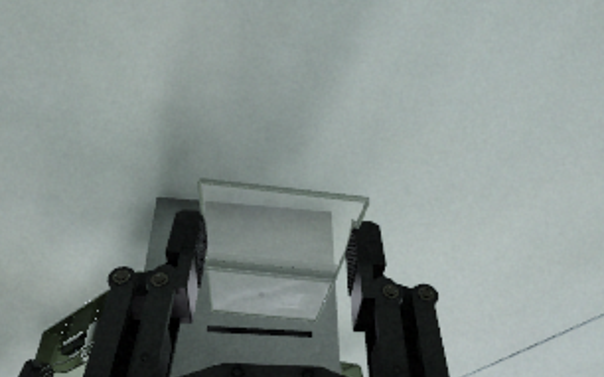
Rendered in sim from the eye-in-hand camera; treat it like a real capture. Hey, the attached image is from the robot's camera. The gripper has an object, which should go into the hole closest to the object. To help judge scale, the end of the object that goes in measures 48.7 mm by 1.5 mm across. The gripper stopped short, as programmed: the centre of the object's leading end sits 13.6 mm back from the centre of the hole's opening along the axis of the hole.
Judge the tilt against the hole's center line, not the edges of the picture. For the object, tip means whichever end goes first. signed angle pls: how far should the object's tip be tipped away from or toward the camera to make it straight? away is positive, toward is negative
-5°

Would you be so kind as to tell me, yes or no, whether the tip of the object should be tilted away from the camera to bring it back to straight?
No

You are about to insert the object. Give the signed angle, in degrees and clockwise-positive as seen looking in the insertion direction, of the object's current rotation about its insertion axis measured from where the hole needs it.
+4°

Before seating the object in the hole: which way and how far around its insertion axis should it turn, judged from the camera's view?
counterclockwise 4°

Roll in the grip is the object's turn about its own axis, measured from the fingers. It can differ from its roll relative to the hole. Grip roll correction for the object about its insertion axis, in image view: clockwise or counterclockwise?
counterclockwise

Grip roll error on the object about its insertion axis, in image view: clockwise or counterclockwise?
clockwise

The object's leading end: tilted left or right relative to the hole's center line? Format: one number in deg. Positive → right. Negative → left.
2

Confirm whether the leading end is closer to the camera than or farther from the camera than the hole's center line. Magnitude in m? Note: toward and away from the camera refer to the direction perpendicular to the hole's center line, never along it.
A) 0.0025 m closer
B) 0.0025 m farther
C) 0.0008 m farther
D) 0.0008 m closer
B

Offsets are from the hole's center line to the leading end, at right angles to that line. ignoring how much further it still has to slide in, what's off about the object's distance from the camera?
it's too far
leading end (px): (264, 315)
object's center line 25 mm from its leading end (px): (267, 296)
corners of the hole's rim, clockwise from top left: (207, 325), (312, 331), (312, 337), (206, 332)
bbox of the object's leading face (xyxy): [210, 308, 317, 322]
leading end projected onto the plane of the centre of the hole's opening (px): (261, 326)
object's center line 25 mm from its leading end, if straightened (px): (271, 291)
